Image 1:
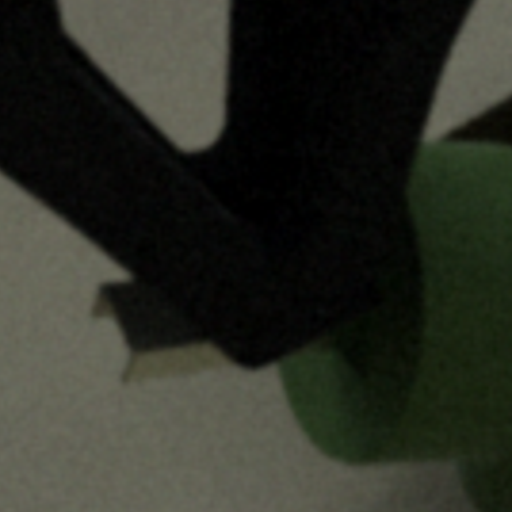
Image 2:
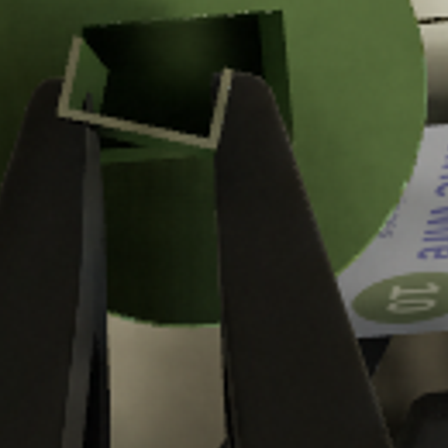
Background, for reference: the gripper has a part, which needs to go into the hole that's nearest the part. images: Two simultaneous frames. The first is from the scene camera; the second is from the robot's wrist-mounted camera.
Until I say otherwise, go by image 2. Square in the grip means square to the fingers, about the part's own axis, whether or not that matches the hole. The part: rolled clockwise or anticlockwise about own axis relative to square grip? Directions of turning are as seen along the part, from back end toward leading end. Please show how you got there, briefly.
Across its leading end, its midline runs from [94, 101] to [222, 128]
Square in the fingers, that would run from [93, 117] to [223, 112]
So it's rolled about 14° clockwise
=> Clockwise
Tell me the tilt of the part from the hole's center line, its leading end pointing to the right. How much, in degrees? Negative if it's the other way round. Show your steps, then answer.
Leading end at [157, 115]
20 mm back along its center line: [147, 97]
If it were straight, that would be at [177, 129]
The difference has a component of 30.0 px to the left
At about 17.24 px/mm, that's 30.0 / 17.24 = 1.7 mm
Its back end leans asin(1.7 / 20) = 5° that way, so its leading end points to the right
=> 5
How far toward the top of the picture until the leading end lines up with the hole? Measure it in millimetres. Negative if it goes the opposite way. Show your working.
Leading end at [157, 115], hole at [187, 86]
Gap along the axis ≈ 2.6 mm
Pushed straight in, it lands at [155, 113]
Its miss has a component of 26.5 px toward the bottom of the picture
Scale that way ≈ 14.18 px/mm
Offset = 26.5 / 14.18 = 1.9 mm
=> 1.9
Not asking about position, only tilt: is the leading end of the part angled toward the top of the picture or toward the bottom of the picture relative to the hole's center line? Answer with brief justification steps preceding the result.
Leading end at [157, 115]
20 mm back along its center line: [147, 97]
If it were straight, that would be at [177, 129]
The difference has a component of 31.9 px toward the top of the picture
At about 17.28 px/mm, that's 31.9 / 17.28 = 1.8 mm
Its back end leans asin(1.8 / 20) = 5° that way, so its leading end points toward the bottom of the picture
=> Down
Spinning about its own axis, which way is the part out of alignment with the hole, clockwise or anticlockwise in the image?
It's out clockwise.
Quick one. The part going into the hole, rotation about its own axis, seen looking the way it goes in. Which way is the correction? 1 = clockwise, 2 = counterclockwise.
2
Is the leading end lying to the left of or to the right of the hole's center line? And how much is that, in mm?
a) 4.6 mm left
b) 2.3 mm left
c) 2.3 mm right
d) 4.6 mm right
b
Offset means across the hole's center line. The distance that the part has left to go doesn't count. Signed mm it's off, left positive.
2.3 mm
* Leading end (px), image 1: [334, 301]
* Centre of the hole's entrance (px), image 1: [343, 302]
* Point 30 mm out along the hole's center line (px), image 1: [73, 303]
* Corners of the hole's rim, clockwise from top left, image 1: [326, 227], [384, 298], [360, 379], [304, 306]
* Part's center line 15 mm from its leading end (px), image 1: [204, 320]
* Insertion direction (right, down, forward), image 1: [0.84, -0.05, 0.53]
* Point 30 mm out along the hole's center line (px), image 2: [229, 102]
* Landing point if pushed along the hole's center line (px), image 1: [357, 301]
